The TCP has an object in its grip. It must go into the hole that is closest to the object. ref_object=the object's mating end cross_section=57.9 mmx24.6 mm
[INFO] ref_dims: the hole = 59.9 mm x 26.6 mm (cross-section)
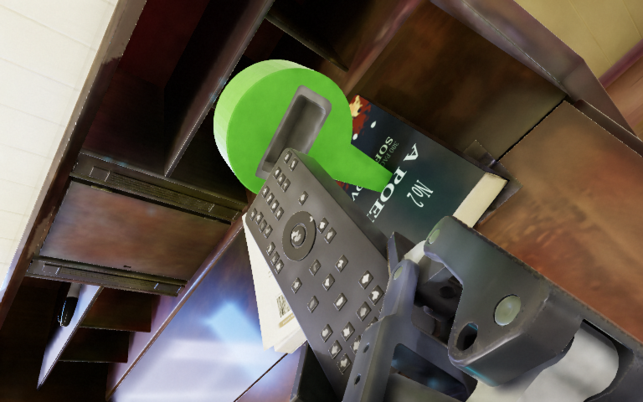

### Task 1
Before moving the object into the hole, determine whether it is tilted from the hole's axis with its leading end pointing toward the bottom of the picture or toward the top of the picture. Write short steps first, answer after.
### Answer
Leading end at (277, 187)
50 mm back along its center line: (311, 235)
If it were straight, that would be at (310, 224)
The difference has a component of 10.7 px toward the bottom of the picture
At about 1.52 px/mm, that's 10.7 / 1.52 = 7.0 mm
Its rear end leans asin(7.0 / 50) = 8° that way, so its leading end points toward the top of the picture
Final answer: Up
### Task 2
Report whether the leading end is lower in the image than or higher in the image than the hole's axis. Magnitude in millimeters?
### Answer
Lower, 16.9 mm
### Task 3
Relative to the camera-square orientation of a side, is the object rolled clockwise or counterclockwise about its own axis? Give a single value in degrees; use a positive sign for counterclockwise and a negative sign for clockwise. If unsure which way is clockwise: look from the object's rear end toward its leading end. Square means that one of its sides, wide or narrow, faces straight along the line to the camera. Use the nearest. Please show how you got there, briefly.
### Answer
Across its leading end, its midline runs from (258, 219) to (298, 152)
Square to the camera, that would run from (243, 211) to (311, 163)
So it's rolled about 30° counterclockwise
Final answer: 30
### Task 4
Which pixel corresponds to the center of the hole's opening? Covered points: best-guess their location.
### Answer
(294, 139)
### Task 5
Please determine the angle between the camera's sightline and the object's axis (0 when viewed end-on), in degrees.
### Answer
40°
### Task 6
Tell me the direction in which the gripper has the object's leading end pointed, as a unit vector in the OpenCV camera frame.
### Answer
[-0.45, -0.55, 0.70]
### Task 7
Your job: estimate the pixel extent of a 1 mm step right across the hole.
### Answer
1.3
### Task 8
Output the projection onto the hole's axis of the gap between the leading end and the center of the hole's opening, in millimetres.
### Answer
34.5 mm
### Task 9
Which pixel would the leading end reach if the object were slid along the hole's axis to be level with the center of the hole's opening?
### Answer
(260, 167)
